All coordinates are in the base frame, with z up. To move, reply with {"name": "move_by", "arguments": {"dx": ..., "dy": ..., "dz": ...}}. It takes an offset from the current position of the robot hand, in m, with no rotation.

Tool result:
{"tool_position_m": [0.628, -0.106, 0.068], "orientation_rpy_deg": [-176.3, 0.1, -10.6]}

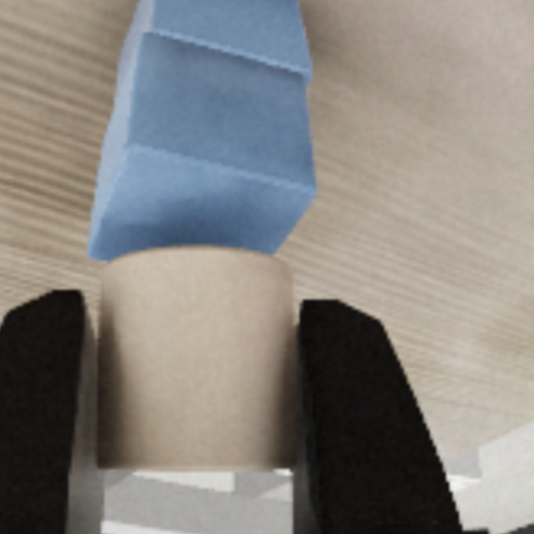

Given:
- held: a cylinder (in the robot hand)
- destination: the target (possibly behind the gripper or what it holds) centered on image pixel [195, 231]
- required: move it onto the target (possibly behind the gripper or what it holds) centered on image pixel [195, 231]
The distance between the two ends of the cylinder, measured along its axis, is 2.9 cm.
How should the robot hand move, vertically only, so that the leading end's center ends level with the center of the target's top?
{"name": "move_by", "arguments": {"dx": 0.000, "dy": 0.000, "dz": -0.008}}

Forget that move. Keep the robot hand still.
{"name": "move_by", "arguments": {"dx": 0.000, "dy": 0.000, "dz": 0.000}}
